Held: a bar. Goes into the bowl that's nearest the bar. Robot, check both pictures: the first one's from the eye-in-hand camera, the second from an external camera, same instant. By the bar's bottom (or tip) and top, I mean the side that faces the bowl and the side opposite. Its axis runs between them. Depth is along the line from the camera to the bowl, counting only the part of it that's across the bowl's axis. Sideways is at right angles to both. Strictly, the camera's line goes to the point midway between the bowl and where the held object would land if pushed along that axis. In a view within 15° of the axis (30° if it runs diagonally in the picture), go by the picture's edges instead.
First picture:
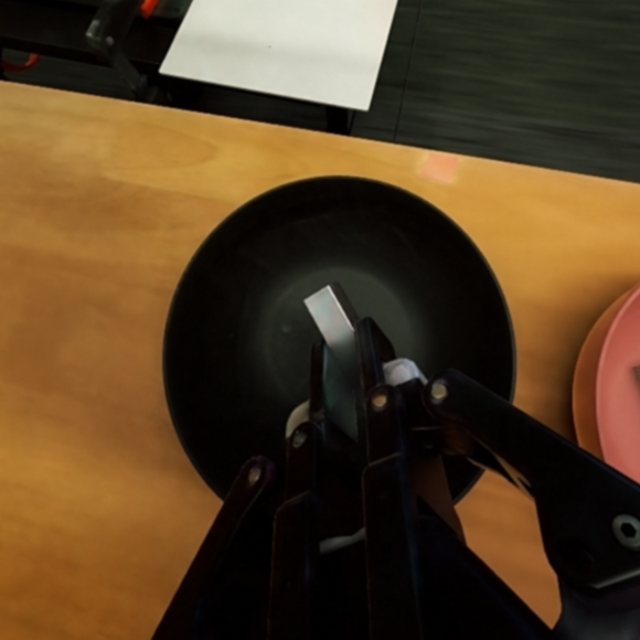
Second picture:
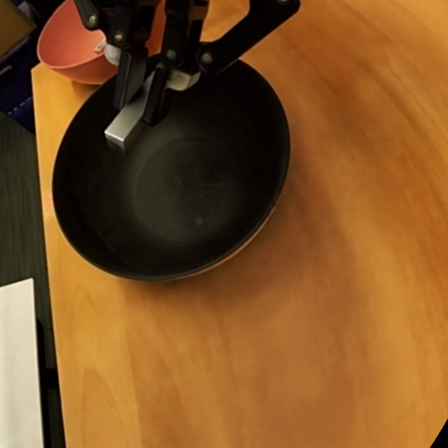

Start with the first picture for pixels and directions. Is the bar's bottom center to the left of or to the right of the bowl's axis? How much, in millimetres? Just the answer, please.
right, 11.2 mm
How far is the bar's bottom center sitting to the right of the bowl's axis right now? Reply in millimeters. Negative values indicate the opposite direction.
11.2
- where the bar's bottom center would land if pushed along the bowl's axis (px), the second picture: [152, 129]
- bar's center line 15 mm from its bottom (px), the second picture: [141, 102]
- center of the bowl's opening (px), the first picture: [334, 334]
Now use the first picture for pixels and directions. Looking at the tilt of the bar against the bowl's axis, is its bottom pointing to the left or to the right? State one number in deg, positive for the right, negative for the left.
10
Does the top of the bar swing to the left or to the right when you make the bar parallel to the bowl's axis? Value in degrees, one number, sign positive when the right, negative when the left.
10
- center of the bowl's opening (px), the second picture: [154, 144]
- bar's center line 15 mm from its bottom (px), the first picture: [352, 354]
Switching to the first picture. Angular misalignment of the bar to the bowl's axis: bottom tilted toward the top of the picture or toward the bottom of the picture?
up
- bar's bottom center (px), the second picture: [143, 117]
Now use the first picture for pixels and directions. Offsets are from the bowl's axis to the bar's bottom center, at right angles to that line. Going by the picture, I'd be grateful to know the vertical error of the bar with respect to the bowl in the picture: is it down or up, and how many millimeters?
Down, 4.8 mm
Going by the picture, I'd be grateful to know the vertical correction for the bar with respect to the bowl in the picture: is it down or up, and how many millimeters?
Up, 4.8 mm
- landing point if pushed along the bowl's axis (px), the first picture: [357, 344]
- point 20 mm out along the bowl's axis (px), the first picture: [332, 331]
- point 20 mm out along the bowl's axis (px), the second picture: [141, 127]
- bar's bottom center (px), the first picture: [358, 343]
